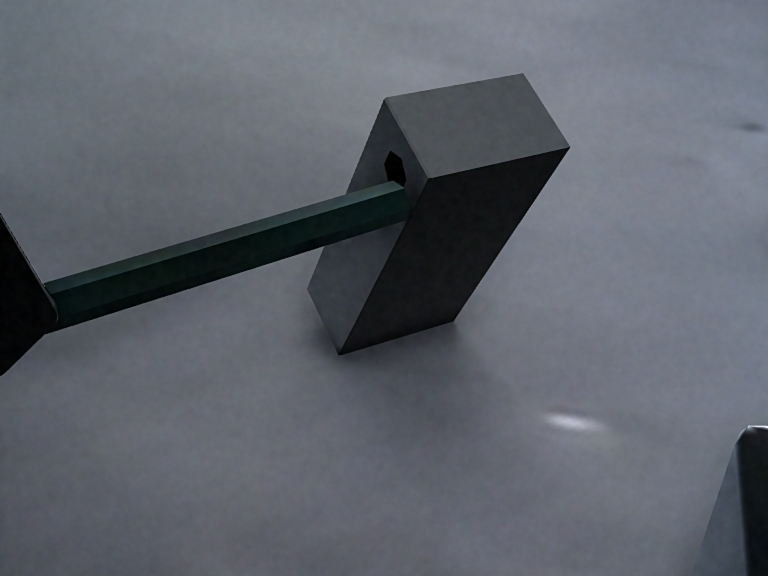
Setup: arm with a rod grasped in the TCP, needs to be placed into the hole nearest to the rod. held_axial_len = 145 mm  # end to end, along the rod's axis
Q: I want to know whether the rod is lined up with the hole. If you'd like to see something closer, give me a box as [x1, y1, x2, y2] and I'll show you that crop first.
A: [240, 70, 490, 320]
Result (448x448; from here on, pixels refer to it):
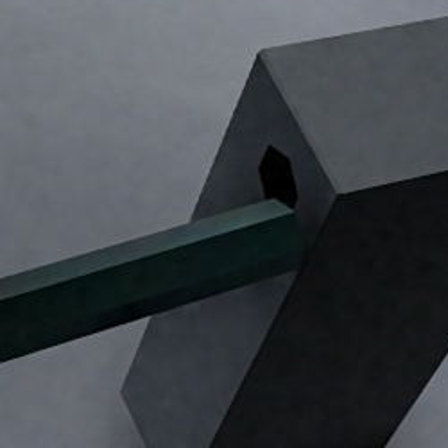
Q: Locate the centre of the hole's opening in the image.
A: [278, 182]
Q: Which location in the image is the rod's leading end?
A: [285, 234]
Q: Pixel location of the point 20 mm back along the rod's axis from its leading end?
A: [119, 284]
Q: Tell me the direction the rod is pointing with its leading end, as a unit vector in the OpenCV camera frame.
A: [0.85, -0.30, 0.44]
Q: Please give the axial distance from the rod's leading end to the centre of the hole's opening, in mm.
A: 2.9
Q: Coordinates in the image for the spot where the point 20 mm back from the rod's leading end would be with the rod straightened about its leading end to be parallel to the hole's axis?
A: [116, 272]
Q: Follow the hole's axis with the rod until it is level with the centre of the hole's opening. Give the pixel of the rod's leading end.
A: [308, 228]
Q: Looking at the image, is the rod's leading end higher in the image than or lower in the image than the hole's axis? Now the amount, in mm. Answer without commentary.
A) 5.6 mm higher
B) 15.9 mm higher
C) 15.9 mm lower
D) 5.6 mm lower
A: D
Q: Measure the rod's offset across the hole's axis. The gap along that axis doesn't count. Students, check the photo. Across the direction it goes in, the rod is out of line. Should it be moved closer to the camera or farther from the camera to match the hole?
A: Farther
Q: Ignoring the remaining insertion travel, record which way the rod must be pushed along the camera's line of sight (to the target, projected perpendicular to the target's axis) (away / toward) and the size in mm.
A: Away, 4.5 mm
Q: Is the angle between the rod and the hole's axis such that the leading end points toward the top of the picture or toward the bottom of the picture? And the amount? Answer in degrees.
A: 3.5 degrees up
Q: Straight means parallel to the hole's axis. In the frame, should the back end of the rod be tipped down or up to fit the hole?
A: up
